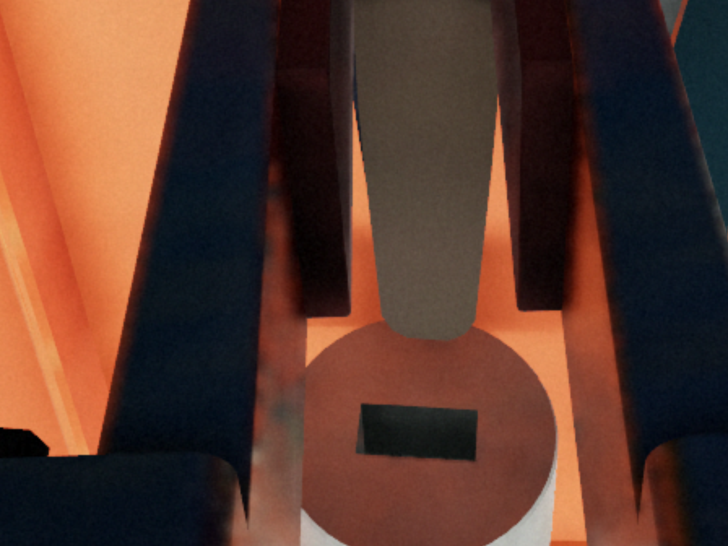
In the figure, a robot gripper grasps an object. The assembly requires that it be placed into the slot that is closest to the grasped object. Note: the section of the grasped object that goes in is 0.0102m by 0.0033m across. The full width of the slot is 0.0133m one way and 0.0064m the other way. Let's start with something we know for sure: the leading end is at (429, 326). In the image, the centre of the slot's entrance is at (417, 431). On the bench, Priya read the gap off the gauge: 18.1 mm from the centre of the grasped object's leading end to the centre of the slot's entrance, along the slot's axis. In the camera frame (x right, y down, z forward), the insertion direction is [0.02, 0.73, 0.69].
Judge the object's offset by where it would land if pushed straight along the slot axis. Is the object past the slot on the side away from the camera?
Yes

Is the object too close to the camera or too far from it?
Too far

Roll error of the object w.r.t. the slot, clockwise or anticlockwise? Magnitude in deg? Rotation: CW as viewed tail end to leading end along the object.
0.1 degrees clockwise

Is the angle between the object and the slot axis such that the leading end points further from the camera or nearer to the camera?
further

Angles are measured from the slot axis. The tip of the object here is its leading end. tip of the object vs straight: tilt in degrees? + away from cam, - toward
+1.7°
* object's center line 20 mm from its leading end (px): (425, 210)
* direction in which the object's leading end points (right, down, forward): [0.03, 0.71, 0.71]
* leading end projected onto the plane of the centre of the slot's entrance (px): (431, 419)
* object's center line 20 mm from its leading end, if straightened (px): (427, 205)
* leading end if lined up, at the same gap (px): (414, 338)
